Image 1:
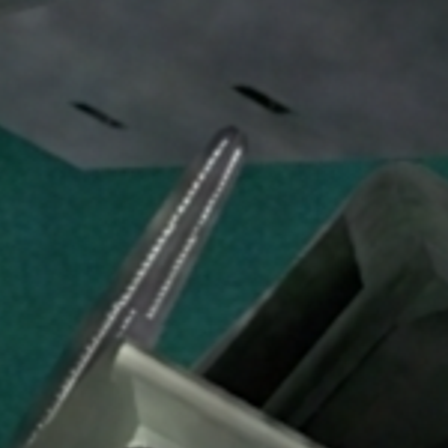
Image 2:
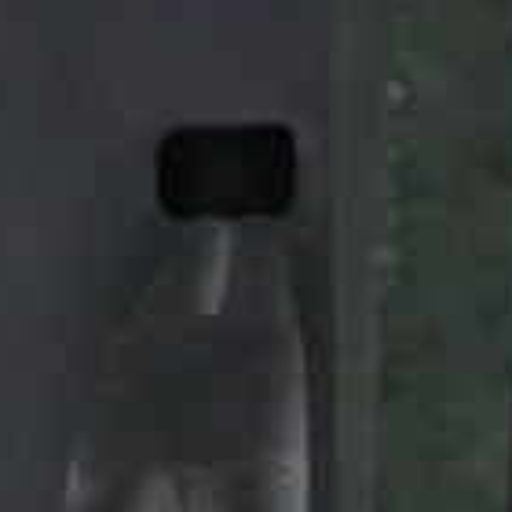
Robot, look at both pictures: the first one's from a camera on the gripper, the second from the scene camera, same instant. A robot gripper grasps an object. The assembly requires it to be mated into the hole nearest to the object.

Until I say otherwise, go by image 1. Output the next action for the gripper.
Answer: Swing the object's rear end 7.0 degrees to the right and 7.9 degrees toward the viewer, pivoting on its leading end. Move the object 0.9 mm to the right and 2.0 mm toward the viewer. Then push it straight in.
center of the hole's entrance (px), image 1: (262, 99)
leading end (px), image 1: (238, 129)
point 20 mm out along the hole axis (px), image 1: (177, 291)
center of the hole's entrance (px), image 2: (229, 180)
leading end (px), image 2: (231, 240)
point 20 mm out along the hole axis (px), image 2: (237, 208)
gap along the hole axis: 3.1 mm
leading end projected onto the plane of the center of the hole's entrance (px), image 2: (230, 235)
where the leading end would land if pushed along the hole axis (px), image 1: (251, 100)
